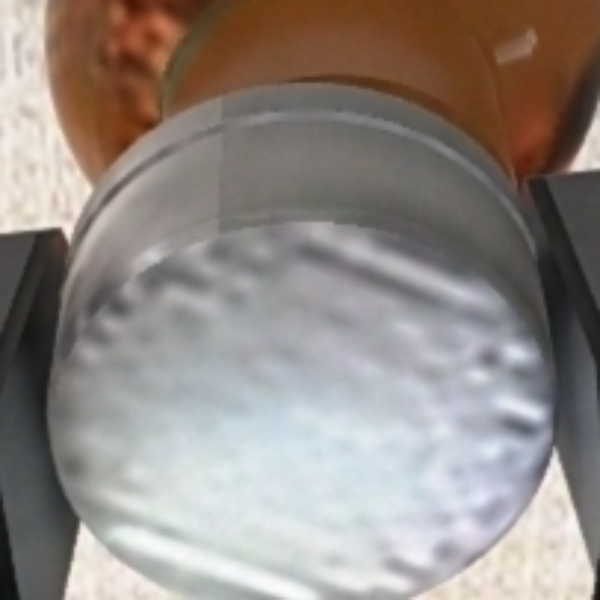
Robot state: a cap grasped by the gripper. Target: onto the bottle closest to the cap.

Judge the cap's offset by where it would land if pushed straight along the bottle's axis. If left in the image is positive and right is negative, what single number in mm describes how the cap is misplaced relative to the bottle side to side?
+3 mm
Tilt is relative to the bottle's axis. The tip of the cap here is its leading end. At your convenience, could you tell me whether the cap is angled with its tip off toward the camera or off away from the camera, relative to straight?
Toward
